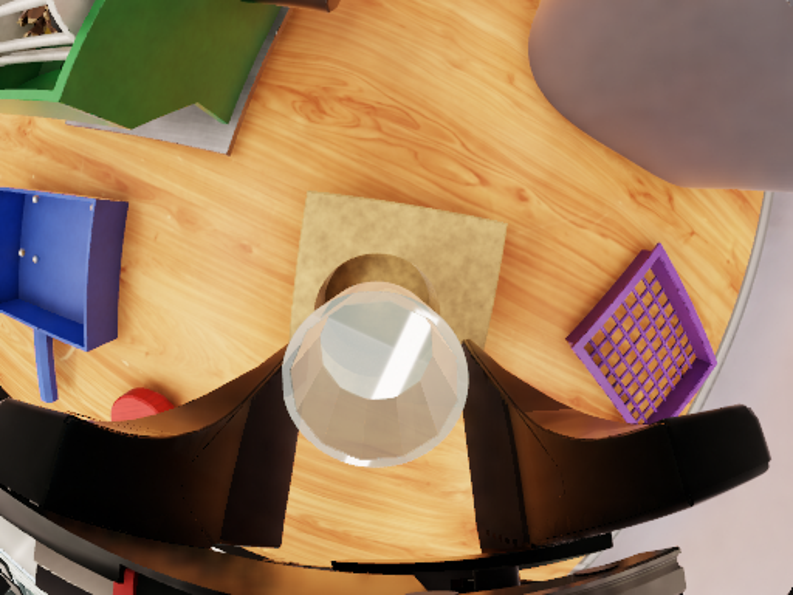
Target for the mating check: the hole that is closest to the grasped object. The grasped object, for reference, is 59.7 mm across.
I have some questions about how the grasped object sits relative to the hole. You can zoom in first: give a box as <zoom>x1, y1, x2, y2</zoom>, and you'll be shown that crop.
<zoom>240, 220, 520, 500</zoom>
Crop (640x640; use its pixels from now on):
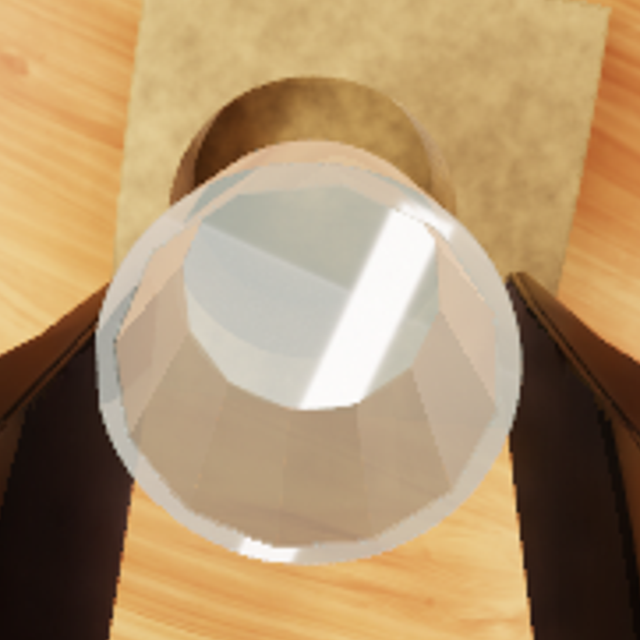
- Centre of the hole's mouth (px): (312, 222)
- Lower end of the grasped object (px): (311, 279)
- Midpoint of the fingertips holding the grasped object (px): (310, 261)
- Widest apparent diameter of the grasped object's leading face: 276 px
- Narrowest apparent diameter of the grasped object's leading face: 268 px
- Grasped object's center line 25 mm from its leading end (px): (310, 308)
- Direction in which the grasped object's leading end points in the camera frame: [-0.04, -0.09, 1.00]

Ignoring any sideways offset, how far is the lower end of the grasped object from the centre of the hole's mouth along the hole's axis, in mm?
Hard to tell when looking along the axis: probably 0 to 18 mm. A look from the side would help.
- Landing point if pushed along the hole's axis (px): (311, 273)
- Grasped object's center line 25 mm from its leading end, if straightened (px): (312, 317)

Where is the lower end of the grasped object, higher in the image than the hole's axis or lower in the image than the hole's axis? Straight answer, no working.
Lower

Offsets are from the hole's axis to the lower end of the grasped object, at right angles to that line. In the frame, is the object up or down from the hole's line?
It's down from the line in the frame.

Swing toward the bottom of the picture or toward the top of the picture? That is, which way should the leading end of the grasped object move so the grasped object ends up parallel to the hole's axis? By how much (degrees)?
4.4° up
